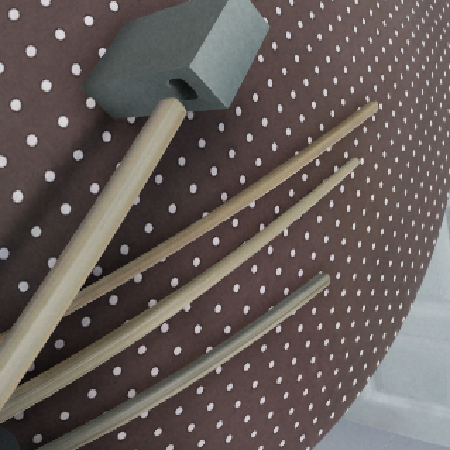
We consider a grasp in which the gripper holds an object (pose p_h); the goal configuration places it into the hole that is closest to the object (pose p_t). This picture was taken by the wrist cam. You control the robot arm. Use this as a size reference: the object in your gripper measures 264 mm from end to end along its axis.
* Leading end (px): [175, 104]
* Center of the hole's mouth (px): [181, 89]
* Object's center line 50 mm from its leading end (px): [70, 270]
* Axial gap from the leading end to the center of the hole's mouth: 0.63 cm
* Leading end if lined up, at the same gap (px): [170, 107]
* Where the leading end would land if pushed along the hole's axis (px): [186, 85]
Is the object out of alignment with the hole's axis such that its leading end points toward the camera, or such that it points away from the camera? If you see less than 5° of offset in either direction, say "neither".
Away
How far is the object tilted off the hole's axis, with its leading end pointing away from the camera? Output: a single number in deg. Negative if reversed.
6.7
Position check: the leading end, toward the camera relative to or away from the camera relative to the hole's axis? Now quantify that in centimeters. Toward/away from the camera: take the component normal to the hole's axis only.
Toward, 0.32 cm
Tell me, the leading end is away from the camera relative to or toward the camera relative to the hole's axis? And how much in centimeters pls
Toward, 0.32 cm
